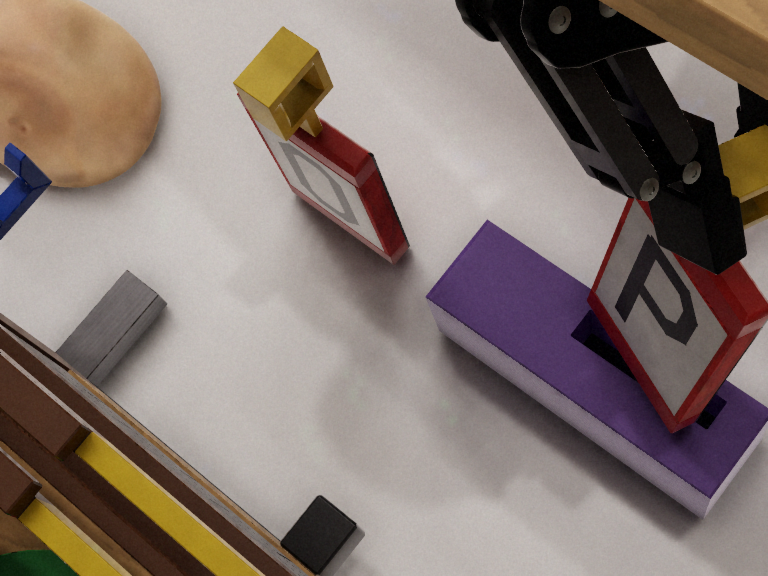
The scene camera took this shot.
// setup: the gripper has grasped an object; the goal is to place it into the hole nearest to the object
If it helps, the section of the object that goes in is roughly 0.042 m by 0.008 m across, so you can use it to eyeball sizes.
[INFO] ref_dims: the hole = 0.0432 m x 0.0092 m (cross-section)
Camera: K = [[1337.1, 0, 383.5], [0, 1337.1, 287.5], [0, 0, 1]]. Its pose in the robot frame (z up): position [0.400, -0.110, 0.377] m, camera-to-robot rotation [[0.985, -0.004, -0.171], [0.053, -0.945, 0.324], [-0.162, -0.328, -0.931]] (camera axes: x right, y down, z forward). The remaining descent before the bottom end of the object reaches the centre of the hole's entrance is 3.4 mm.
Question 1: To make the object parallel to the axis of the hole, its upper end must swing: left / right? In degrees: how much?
10.6° left
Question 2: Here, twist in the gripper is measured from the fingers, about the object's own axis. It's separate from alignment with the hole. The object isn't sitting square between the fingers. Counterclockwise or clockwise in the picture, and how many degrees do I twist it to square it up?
Counterclockwise, 8.5°
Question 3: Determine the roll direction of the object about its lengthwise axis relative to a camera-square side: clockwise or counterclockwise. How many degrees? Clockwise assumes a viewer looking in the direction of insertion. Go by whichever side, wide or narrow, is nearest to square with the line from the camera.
32.7° clockwise
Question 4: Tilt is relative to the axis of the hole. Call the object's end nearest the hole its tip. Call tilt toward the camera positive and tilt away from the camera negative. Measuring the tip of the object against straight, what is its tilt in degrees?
+8.3°
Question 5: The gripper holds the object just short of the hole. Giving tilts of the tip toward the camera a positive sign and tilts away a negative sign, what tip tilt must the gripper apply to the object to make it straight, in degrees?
-8.3°
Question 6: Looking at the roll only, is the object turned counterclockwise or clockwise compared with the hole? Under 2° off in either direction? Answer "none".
clockwise
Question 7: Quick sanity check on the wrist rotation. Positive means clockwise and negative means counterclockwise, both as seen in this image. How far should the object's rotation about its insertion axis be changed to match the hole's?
-23.6°
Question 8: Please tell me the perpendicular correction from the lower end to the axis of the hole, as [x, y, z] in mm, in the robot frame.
[2.0, -1.1, 0.0]
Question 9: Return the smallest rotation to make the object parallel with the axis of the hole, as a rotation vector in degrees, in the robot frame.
[7, -11, 0]
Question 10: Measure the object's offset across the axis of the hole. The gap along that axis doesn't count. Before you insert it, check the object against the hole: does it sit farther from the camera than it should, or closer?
Farther
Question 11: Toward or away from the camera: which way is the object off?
Away from the camera
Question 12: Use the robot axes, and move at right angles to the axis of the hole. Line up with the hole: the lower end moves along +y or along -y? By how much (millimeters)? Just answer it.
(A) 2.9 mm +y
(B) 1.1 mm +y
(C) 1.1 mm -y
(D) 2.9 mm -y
C
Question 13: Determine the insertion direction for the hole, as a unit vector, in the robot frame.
[0.00, 0.00, -1.00]
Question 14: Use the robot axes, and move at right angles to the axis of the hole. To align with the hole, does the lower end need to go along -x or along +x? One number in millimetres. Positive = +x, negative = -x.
+2.0
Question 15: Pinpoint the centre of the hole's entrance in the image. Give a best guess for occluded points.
[647, 368]
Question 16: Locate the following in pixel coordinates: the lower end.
[639, 360]
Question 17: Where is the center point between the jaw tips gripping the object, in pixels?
[744, 223]
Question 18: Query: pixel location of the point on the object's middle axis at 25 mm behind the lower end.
[661, 320]
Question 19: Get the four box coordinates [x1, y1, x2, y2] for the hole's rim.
[569, 309, 727, 430]
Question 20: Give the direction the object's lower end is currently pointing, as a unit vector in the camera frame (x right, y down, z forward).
[-0.04, 0.44, 0.90]
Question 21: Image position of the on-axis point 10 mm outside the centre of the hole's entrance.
[648, 357]
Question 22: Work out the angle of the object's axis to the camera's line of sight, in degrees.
26.5
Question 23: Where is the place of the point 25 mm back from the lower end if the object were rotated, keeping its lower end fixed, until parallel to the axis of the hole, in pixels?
[641, 332]
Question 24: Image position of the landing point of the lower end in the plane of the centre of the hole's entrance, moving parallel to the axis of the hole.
[639, 364]
